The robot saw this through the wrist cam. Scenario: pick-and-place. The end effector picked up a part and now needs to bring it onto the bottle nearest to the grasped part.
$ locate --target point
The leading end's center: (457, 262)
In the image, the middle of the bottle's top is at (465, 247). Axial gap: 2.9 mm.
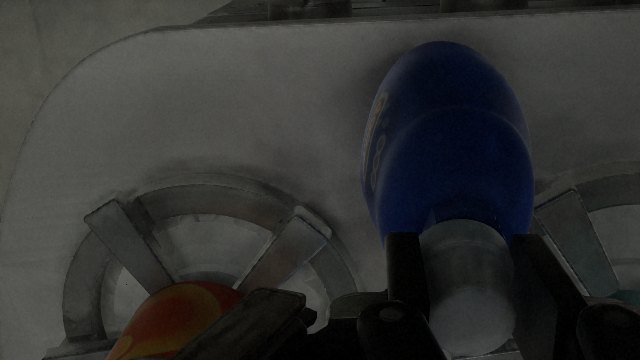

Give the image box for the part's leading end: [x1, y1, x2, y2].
[406, 218, 510, 304]
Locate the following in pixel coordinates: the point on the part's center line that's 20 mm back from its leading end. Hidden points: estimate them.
(469, 313)
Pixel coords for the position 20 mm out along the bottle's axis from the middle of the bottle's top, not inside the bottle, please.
(476, 285)
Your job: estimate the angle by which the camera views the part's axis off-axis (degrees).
34 degrees
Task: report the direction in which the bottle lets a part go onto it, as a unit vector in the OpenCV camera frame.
[0.08, -0.33, 0.94]
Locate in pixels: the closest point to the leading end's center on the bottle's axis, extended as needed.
(467, 252)
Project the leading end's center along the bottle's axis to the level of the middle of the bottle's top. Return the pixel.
(456, 257)
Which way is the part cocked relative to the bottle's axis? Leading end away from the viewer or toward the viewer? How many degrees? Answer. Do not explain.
toward, 8 degrees
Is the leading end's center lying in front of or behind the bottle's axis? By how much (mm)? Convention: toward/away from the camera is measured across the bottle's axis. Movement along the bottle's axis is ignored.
behind, 2.1 mm
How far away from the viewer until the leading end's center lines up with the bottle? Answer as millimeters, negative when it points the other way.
-2.1
